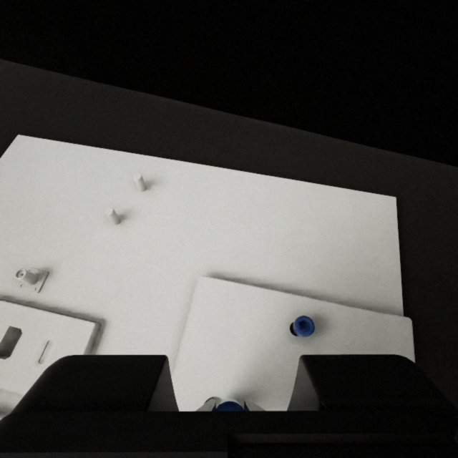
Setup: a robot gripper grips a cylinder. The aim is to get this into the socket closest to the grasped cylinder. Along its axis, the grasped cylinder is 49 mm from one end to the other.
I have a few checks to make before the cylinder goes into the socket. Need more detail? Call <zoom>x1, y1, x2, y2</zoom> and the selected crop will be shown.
<zoom>180, 338, 300, 458</zoom>
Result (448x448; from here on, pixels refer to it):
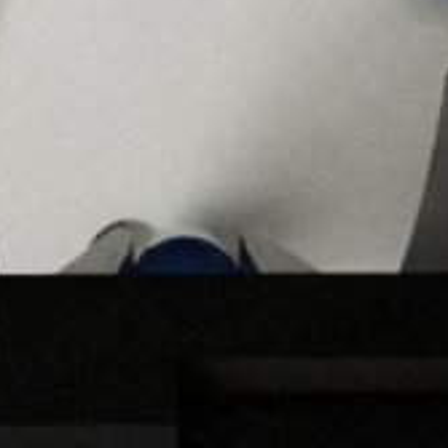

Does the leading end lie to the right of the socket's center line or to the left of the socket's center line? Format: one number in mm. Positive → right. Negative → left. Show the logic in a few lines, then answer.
Leading end at (187, 284), socket at (129, 280)
Gap along the axis ≈ 3.1 mm
Pushed straight in, it lands at (187, 281)
Its miss has a component of 57.9 px right
Scale that way ≈ 6.21 px/mm
Offset = 57.9 / 6.21 = 9.3 mm
Answer: 9.3

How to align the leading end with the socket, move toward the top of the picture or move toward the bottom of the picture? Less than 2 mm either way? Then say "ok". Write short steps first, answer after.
Leading end at (187, 284), socket at (129, 280)
Gap along the axis ≈ 3.1 mm
Pushed straight in, it lands at (187, 281)
Its miss has a component of 1.0 px toward the bottom of the picture
Scale that way ≈ 7.37 px/mm
Offset = 1.0 / 7.37 = 0.1 mm
Answer: ok
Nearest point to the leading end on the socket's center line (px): (128, 282)
